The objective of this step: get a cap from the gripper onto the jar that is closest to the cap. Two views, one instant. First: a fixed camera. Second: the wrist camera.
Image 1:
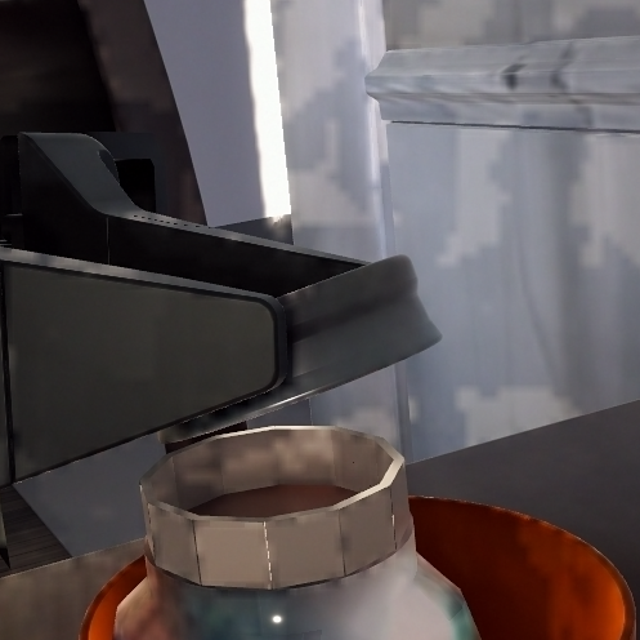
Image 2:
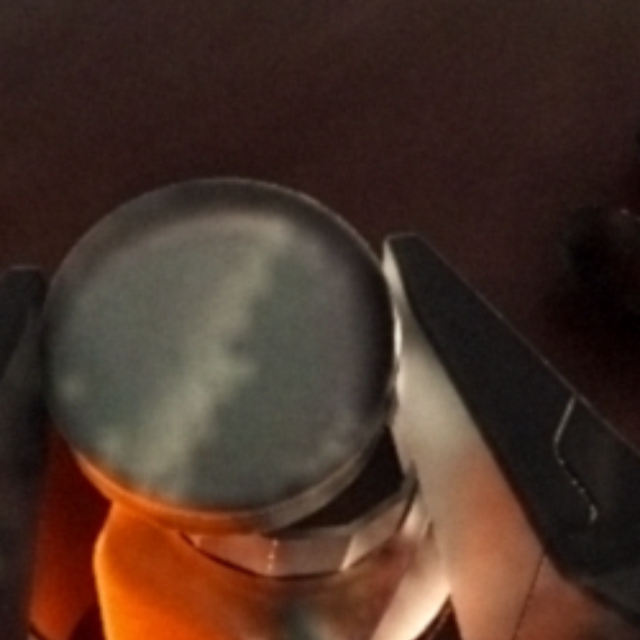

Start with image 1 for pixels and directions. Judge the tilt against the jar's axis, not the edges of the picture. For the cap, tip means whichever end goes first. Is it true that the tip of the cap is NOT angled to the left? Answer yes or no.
yes
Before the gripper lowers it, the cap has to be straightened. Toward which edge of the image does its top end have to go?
Right
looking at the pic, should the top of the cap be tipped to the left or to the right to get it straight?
right
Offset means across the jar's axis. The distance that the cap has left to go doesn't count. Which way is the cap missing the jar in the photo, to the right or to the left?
It's missing it to the right.
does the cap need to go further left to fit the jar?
yes
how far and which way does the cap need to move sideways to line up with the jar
5.4 mm left
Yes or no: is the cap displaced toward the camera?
No
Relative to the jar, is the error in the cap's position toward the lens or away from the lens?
Away from the lens
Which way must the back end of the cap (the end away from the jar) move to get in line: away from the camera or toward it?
Toward it
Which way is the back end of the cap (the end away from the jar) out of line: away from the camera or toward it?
Away from the camera
